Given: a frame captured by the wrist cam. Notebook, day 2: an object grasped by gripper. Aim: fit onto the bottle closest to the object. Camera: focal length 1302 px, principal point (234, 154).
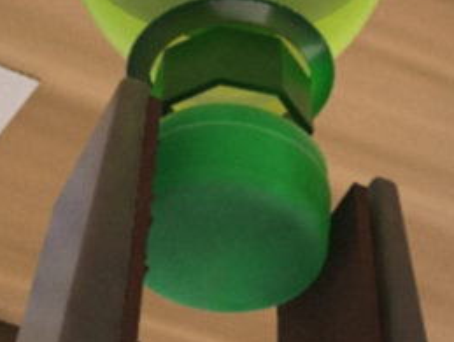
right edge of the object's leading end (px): (328, 179)
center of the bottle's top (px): (230, 138)
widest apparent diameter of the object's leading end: 199 px
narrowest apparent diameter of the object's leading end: 134 px
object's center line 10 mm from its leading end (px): (224, 226)
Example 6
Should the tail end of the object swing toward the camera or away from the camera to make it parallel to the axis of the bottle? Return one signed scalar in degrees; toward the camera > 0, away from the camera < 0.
+1
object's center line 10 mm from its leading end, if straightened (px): (229, 225)
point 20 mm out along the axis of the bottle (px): (230, 242)
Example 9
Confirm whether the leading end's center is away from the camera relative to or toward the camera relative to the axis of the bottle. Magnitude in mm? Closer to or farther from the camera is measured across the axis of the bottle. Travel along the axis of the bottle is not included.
away, 1.9 mm
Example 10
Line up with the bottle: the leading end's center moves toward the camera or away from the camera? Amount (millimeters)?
toward, 1.9 mm
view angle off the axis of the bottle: 45°
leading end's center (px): (229, 174)
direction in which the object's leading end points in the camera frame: [0.07, -0.72, 0.69]
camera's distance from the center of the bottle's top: 19.3 cm
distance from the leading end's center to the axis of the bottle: 1.9 mm
